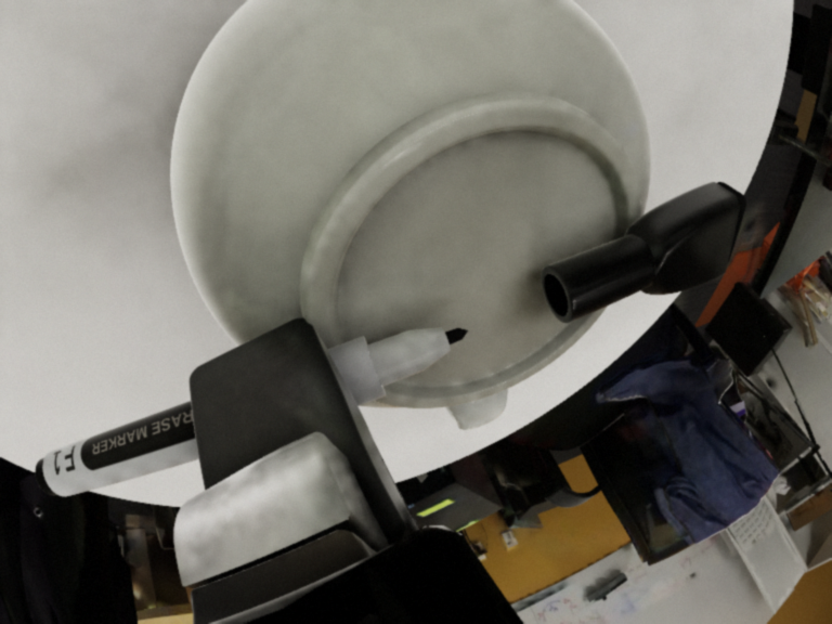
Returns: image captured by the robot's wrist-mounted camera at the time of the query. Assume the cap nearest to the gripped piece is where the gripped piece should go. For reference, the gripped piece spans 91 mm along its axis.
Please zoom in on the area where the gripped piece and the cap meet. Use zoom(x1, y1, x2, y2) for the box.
zoom(280, 170, 590, 480)
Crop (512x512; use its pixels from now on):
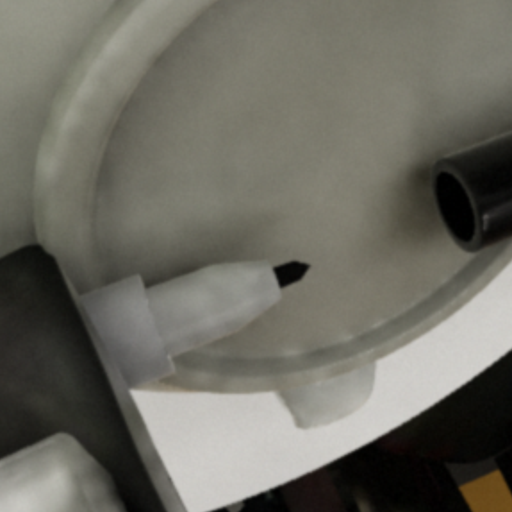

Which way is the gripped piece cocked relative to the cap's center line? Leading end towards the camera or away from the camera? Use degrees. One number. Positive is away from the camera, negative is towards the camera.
1

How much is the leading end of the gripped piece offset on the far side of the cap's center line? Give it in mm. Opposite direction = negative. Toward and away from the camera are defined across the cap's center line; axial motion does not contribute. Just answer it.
2.5

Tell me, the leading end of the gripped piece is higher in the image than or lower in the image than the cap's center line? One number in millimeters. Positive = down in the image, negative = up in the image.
0.1
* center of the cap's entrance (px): [455, 206]
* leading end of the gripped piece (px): [311, 264]
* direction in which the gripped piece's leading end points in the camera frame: [0.93, -0.34, 0.11]
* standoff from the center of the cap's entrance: 15.4 mm
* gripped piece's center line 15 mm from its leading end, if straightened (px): [166, 320]
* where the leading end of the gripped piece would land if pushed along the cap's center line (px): [445, 211]
